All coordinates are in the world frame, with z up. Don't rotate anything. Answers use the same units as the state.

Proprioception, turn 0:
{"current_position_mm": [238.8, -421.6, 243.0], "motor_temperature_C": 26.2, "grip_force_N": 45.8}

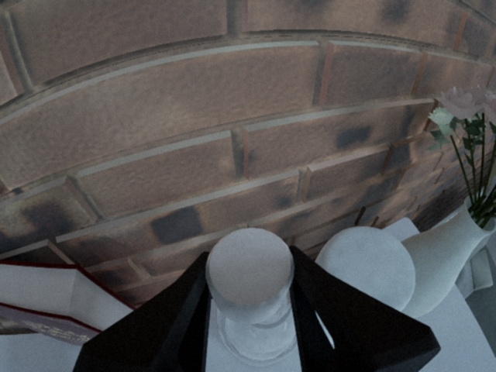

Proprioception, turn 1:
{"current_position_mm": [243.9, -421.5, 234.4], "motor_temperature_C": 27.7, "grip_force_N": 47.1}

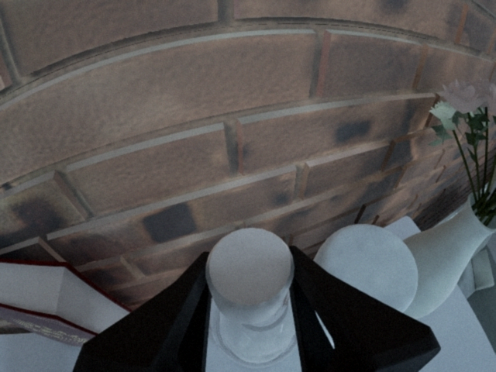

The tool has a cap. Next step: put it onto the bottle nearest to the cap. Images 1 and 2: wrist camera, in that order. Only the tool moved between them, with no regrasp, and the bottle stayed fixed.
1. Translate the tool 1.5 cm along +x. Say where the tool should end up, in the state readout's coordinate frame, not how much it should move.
[258.9, -421.5, 234.4]

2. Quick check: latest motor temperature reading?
27.7 C

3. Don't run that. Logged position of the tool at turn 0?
[238.8, -421.6, 243.0]
